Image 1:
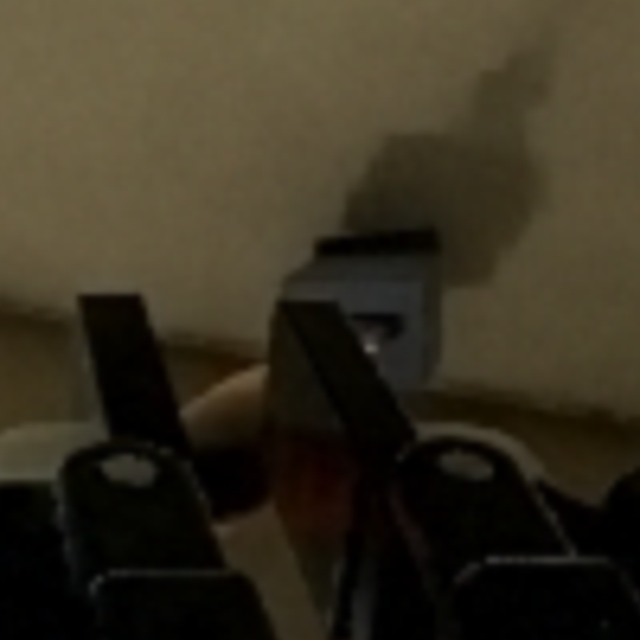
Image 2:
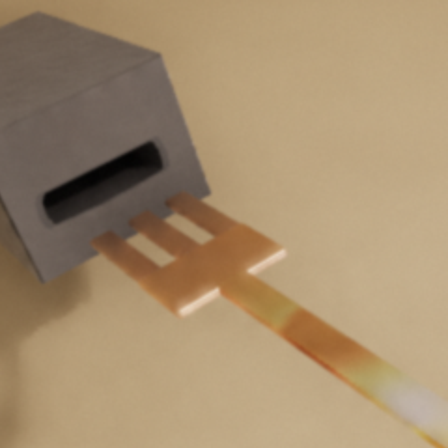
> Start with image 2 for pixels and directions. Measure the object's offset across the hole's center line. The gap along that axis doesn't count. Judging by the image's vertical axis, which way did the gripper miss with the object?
Down
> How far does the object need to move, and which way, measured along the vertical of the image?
1.5 mm toward the top
